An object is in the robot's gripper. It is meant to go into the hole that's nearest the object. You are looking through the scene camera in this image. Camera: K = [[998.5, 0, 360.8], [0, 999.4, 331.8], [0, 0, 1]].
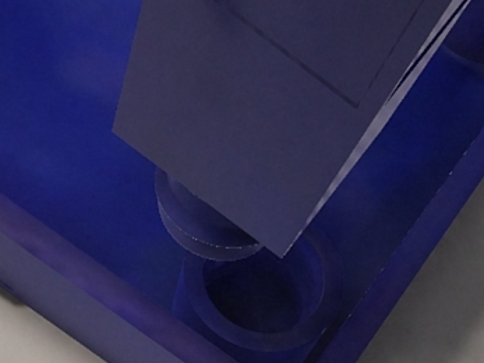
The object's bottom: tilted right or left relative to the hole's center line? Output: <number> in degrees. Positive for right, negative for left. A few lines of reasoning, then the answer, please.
Bottom at (217, 208)
50 mm back along its center line: (302, 29)
If it were straight, that would be at (271, 31)
The difference has a component of 28.5 px right
At about 8.0 px/mm, that's 28.5 / 8.0 = 3.6 mm
Its back end leans asin(3.6 / 50) = 4° that way, so its bottom points left
Answer: -4

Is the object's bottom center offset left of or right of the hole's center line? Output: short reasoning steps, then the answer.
Bottom at (217, 208), hole at (264, 274)
Gap along the axis ≈ 29.3 mm
Pushed straight in, it lands at (197, 274)
Its miss has a component of 62.8 px left
Scale that way ≈ 5.05 px/mm
Offset = 62.8 / 5.05 = 12.4 mm
Answer: left

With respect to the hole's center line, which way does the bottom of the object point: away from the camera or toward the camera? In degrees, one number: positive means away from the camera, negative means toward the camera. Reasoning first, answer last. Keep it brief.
If it were straight, the object would be seen about 28° from end-on
It's seen about 30° from end-on
Its back end leans 30 - 28 = 2° away from the camera, so its bottom points toward the camera
Answer: -2

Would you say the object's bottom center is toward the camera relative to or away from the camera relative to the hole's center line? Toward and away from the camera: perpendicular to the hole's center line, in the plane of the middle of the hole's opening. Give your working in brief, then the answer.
Bottom at (217, 208), hole at (264, 274)
Gap along the axis ≈ 29.3 mm
Pushed straight in, it lands at (197, 274)
Its miss has a component of 23.7 px toward the camera
Scale that way ≈ 4.56 px/mm
Offset = 23.7 / 4.56 = 5.2 mm
Answer: toward
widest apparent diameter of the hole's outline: 125 px
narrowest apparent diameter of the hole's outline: 112 px
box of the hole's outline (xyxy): [203, 219, 324, 332]
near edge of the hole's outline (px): (244, 329)
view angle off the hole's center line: 25°
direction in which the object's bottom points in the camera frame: [-0.34, 0.35, 0.87]
